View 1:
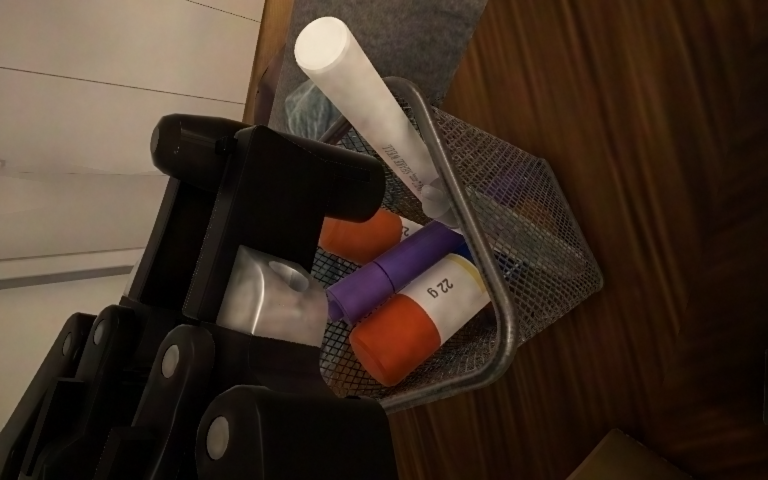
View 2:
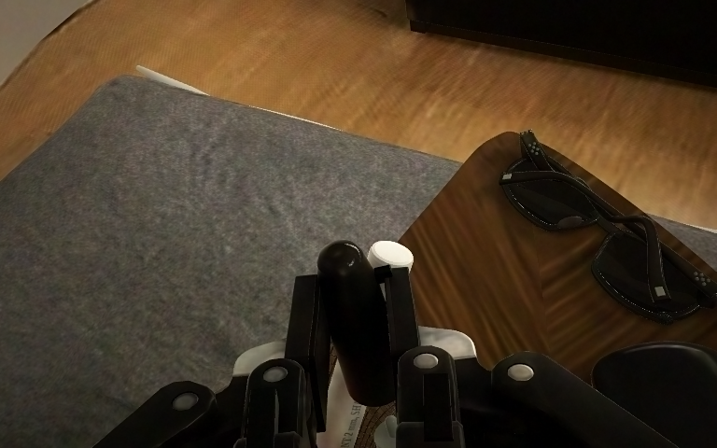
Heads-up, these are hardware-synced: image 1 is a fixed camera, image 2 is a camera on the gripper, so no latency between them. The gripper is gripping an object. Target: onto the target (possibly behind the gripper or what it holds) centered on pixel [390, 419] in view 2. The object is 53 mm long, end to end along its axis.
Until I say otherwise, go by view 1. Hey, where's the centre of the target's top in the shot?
(423,191)
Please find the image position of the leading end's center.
(363,189)
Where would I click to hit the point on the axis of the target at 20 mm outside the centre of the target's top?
(375,190)
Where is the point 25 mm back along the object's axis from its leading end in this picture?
(281,170)
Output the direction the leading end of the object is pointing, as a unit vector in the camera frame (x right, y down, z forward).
[0.73, 0.10, 0.67]
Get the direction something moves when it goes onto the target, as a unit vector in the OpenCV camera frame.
[0.73, -0.06, 0.68]
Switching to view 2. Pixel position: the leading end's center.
(377,381)
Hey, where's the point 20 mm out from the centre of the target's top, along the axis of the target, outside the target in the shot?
(380,389)
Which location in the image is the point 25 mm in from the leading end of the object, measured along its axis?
(360,324)
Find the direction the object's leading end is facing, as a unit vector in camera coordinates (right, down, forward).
[0.21, 0.76, 0.61]
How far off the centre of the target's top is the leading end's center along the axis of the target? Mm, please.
24.9 mm
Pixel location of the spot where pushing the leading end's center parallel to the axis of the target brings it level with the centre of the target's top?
(391,418)
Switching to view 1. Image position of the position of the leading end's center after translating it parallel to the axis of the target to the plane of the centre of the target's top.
(424,191)
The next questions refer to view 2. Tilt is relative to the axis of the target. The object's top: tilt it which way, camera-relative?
Toward the camera.
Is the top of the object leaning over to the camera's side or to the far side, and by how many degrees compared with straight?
To the far side, 9.3 degrees.
